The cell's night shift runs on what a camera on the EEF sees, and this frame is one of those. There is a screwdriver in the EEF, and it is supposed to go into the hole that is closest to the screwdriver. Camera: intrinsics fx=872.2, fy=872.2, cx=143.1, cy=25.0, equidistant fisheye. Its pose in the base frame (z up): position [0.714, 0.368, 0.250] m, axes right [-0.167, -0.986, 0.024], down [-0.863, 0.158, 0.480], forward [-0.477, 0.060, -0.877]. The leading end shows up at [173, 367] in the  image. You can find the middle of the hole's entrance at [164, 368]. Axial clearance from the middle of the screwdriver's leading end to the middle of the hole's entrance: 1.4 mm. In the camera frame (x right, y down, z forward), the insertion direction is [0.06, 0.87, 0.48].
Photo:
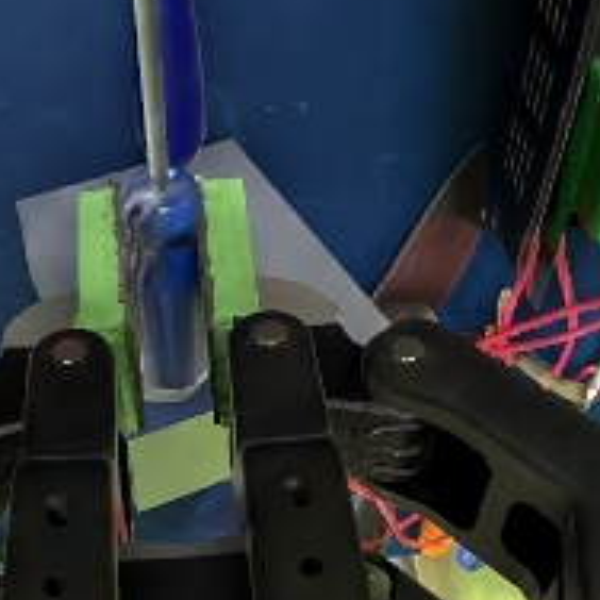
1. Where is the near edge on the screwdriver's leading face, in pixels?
[175, 394]

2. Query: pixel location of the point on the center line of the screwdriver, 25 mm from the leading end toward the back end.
[168, 303]

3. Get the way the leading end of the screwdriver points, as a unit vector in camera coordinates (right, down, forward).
[0.06, 0.80, 0.60]

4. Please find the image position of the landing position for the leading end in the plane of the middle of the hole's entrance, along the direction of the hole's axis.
[173, 370]

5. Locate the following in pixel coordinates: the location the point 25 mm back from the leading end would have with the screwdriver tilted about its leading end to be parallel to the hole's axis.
[169, 290]

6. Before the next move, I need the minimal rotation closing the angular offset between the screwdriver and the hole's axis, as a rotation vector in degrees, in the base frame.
[1, 8, -1]

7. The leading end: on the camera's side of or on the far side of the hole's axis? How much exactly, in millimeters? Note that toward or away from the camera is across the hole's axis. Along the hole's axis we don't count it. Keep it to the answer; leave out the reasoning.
0.8 mm to the camera's side

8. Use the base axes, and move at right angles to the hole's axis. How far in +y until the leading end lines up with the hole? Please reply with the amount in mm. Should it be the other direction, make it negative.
2.0

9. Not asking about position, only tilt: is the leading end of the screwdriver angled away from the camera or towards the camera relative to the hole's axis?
away

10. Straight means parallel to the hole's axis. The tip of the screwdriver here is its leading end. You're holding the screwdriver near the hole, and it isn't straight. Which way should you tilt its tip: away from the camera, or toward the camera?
toward

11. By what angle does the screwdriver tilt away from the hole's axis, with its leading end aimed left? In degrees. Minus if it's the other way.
-0.6

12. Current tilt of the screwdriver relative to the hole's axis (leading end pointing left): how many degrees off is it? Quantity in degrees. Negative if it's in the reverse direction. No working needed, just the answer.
-0.6
